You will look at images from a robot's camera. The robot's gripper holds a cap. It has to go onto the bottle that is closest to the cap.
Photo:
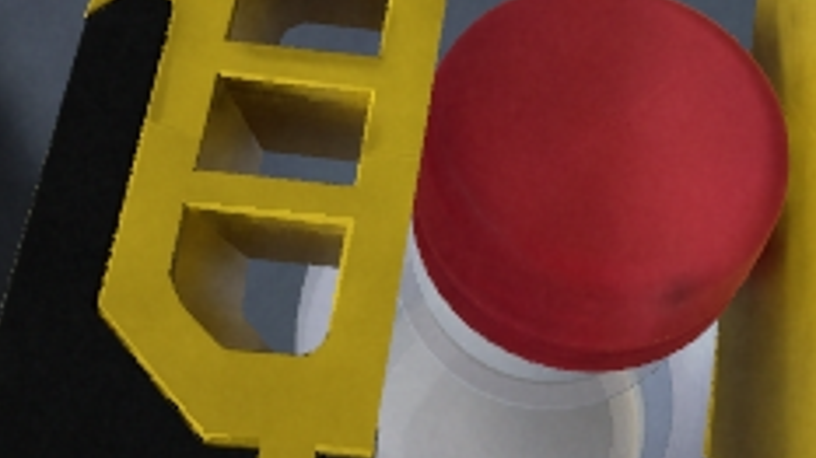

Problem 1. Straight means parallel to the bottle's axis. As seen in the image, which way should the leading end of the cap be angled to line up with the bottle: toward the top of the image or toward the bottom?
top
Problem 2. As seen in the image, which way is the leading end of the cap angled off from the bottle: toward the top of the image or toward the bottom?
bottom
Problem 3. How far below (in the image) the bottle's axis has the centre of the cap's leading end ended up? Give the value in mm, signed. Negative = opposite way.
+0.8
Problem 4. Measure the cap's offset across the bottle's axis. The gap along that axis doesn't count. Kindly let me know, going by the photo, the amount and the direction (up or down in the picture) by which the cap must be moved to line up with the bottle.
Up, 0.8 mm
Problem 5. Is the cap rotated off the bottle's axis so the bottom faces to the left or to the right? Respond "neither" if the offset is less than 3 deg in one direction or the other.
left
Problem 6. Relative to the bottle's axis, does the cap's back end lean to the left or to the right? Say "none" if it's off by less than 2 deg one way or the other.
right
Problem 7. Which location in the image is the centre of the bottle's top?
[558, 222]
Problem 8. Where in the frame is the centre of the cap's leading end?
[580, 216]
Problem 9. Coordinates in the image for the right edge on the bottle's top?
[706, 222]
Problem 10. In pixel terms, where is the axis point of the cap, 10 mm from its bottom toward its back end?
[598, 162]
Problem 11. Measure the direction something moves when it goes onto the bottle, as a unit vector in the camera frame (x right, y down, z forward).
[-0.01, 0.23, 0.97]
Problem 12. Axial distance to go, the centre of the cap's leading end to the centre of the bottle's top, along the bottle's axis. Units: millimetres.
Unclear from nearly end-on: about 2 to 17 mm. A side view would settle it.
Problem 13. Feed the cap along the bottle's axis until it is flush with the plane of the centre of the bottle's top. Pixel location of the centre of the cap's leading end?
[575, 230]
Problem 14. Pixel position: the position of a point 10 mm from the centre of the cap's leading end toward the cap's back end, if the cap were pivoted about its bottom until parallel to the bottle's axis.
[590, 190]
